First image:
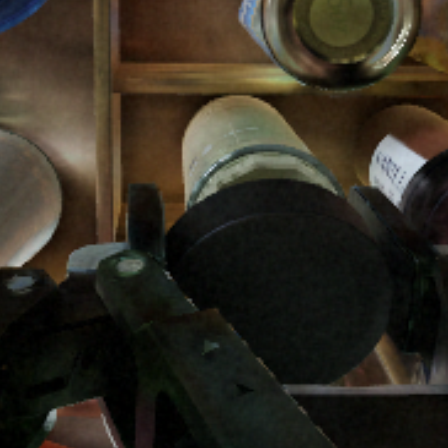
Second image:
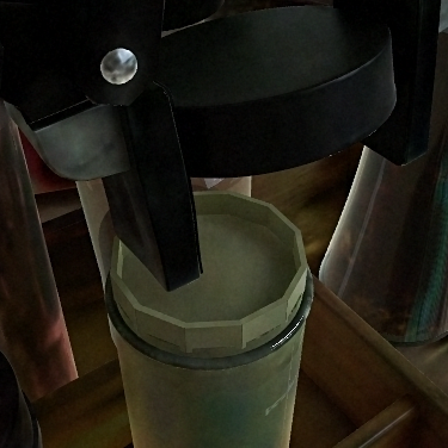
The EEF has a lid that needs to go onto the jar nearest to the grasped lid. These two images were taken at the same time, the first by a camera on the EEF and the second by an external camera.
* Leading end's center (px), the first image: (264,274)
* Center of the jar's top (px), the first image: (272,237)
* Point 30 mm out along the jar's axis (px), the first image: (291,286)
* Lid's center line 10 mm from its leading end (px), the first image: (274,306)
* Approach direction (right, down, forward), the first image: [0.02, -0.13, 0.99]
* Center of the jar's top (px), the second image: (210,251)
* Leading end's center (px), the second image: (260,110)
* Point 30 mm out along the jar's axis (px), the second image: (208,141)
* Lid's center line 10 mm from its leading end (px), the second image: (250,59)
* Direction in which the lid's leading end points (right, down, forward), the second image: [0.16, 0.84, 0.52]
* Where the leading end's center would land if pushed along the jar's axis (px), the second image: (254,254)
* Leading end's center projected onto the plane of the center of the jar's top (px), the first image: (245,215)
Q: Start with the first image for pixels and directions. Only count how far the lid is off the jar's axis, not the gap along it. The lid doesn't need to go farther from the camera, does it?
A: Yes, it does.
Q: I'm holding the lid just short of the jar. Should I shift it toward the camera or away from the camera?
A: I should shift it away from the camera.
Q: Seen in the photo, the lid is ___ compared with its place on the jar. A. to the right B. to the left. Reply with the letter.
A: B
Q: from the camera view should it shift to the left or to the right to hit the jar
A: to the right
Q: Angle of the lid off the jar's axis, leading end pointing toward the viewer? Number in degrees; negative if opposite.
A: 15
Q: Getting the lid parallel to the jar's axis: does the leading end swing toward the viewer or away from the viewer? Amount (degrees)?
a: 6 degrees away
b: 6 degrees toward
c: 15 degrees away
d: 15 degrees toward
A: c
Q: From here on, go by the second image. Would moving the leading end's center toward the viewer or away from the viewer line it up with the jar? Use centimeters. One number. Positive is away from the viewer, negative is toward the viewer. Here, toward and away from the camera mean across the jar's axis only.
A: 0.07
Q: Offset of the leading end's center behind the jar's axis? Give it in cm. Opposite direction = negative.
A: -0.07
